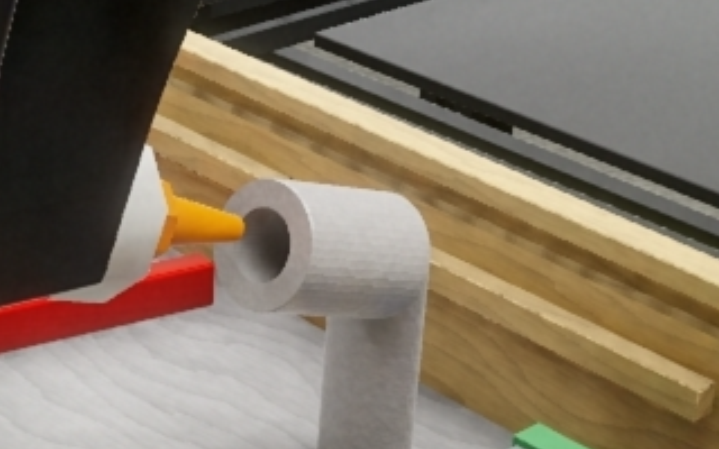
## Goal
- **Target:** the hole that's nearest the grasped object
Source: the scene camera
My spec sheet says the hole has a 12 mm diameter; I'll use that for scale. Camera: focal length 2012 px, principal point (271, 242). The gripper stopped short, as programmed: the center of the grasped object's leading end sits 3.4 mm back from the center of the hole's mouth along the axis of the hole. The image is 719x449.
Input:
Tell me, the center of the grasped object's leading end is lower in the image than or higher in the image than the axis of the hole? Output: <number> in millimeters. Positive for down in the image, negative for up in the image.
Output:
-2.2

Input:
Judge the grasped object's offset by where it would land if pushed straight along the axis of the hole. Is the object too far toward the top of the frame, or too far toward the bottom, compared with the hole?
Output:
Too far toward the top

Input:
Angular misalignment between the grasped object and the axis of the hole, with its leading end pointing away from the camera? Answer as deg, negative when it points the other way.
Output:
-1

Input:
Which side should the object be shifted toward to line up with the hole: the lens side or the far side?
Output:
the lens side

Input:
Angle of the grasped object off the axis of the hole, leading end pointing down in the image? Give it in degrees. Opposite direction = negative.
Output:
+1

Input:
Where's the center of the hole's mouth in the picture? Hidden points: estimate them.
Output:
(261, 245)

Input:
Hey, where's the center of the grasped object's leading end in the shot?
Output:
(235, 228)

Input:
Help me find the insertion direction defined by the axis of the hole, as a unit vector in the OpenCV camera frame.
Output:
[0.67, 0.06, 0.74]

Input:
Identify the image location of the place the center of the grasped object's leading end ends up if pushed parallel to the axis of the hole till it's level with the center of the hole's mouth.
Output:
(250, 230)

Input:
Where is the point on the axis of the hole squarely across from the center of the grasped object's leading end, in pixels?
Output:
(246, 244)

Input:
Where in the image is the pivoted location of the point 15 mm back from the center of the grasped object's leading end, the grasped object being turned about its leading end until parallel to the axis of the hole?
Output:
(167, 222)
